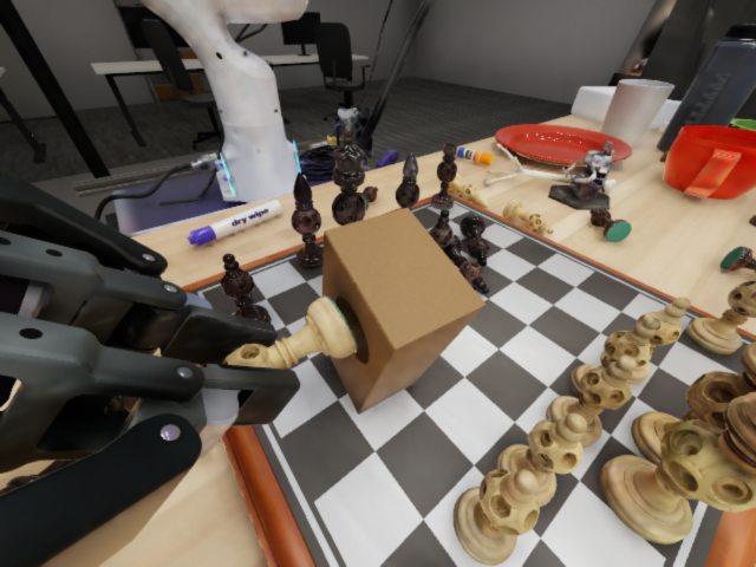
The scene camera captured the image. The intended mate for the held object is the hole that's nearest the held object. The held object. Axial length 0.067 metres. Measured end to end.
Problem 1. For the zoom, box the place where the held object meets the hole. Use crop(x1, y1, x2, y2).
crop(240, 240, 410, 410)
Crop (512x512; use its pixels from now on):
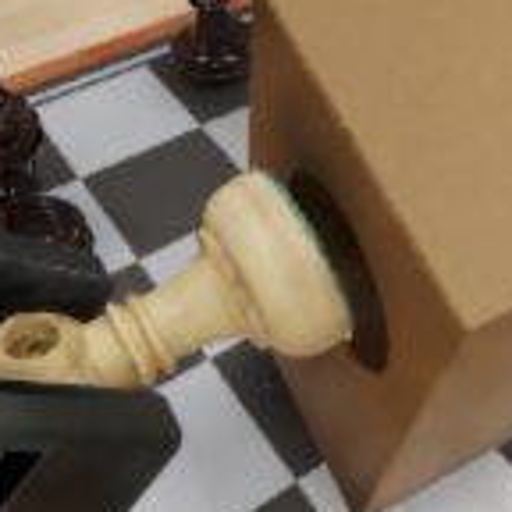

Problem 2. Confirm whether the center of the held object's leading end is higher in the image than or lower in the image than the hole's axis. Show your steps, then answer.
Leading end at (306, 250), hole at (336, 272)
Gap along the axis ≈ 3.6 mm
Pushed straight in, it lands at (327, 241)
Its miss has a component of 31.9 px up in the image
Scale that way ≈ 6.63 px/mm
Offset = 31.9 / 6.63 = 4.8 mm
Final answer: Higher

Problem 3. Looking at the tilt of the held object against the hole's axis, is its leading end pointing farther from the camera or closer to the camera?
Closer

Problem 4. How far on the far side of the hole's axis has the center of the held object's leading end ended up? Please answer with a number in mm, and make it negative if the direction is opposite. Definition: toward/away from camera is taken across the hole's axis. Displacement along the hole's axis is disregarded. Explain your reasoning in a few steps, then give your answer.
Leading end at (306, 250), hole at (336, 272)
Gap along the axis ≈ 3.6 mm
Pushed straight in, it lands at (327, 241)
Its miss has a component of 4.1 px closer to the camera
Scale that way ≈ 1.79 px/mm
Offset = 4.1 / 1.79 = 2.3 mm
Final answer: -2.3
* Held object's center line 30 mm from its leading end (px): (117, 357)
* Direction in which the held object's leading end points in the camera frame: [0.83, -0.45, 0.34]
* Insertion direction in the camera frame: [0.86, -0.33, 0.40]
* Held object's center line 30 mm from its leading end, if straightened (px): (106, 334)
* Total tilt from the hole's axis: 8°
